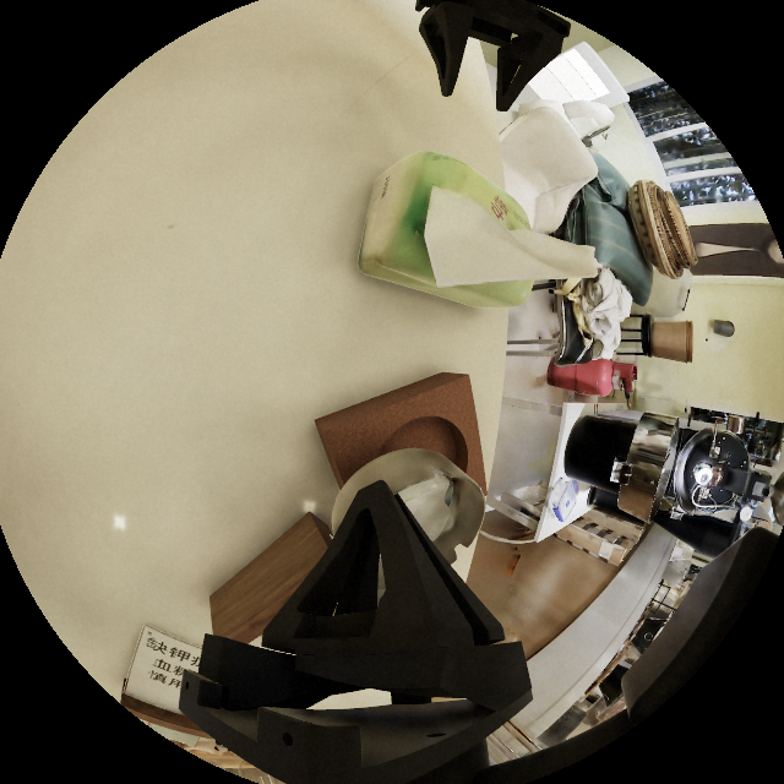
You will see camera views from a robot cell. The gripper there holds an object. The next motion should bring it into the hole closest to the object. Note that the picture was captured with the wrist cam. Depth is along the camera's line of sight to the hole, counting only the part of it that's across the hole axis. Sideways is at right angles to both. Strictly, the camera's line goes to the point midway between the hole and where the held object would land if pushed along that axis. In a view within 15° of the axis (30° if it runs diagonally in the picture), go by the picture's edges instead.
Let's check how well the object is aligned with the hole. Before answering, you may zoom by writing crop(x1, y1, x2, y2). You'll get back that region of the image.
crop(160, 300, 540, 680)
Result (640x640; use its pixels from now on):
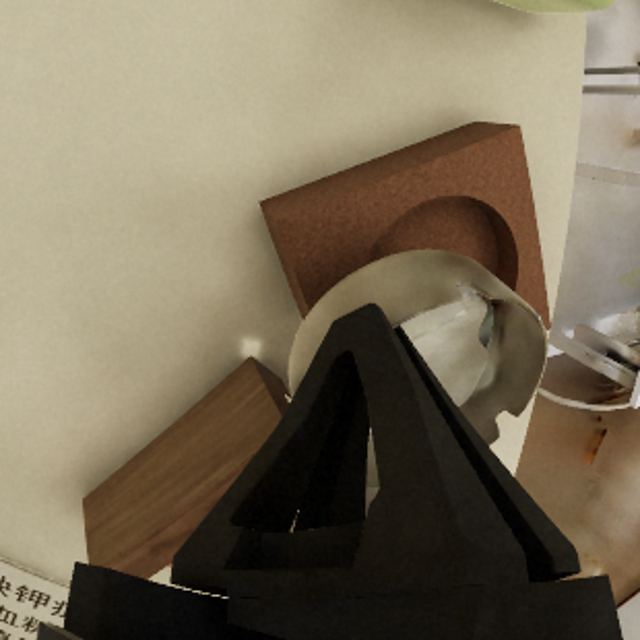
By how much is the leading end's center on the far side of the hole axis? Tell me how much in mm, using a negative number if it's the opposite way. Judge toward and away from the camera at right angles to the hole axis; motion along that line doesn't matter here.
-21
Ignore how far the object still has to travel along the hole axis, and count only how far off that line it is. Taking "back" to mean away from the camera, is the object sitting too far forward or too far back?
too far forward
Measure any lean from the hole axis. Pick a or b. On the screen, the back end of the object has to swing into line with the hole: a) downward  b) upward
b
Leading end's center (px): [401, 349]
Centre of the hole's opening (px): [444, 290]
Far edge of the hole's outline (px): [494, 333]
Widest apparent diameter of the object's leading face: 227 px
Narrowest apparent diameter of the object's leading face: 159 px
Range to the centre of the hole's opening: 20.7 cm
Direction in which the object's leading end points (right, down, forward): [-0.39, -0.27, 0.88]
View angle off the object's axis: 46°
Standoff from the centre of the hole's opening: 28 mm
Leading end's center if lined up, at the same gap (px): [482, 314]
